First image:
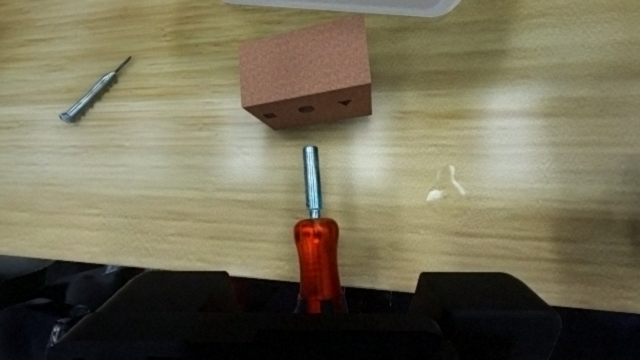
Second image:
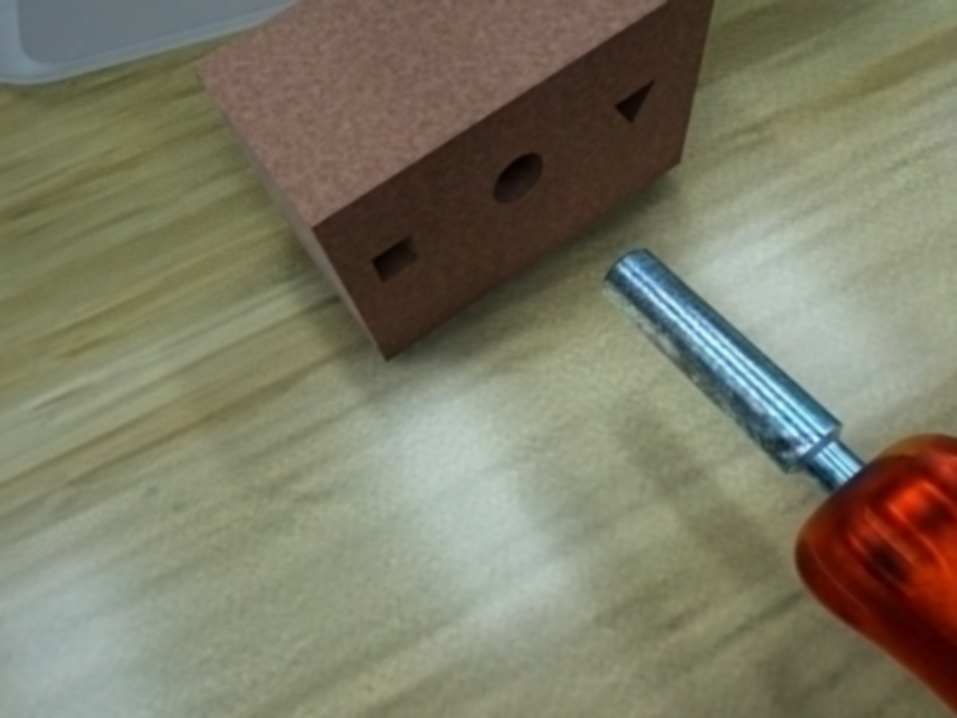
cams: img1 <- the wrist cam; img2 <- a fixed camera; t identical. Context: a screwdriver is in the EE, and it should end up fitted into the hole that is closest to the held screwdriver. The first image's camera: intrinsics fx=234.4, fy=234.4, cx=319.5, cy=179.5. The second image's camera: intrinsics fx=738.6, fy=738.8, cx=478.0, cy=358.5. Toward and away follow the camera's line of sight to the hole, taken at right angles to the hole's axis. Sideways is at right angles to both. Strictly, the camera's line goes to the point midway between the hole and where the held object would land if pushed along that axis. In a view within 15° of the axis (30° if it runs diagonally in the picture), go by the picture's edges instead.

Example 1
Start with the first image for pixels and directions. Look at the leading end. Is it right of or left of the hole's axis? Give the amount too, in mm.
0.4 mm right
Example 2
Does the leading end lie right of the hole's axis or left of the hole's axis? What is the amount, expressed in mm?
0.4 mm right
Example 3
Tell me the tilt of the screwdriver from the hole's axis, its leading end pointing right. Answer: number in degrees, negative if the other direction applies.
+0.4
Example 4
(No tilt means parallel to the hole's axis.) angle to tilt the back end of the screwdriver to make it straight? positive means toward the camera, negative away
-5.0°
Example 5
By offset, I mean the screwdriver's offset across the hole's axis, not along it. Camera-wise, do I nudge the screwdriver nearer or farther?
farther
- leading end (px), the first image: (310, 148)
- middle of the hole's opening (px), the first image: (306, 109)
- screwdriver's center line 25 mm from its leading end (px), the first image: (312, 185)
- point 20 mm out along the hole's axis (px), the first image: (308, 137)
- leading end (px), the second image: (624, 272)
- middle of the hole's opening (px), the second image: (518, 179)
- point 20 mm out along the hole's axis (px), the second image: (587, 251)
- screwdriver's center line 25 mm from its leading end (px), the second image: (735, 376)
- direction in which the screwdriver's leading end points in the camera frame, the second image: [-0.57, -0.68, 0.47]
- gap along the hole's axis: 28.2 mm
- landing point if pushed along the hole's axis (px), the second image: (522, 165)
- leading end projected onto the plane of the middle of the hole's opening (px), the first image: (306, 107)
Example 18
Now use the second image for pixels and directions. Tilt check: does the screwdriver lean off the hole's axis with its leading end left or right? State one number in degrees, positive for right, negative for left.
-2.6
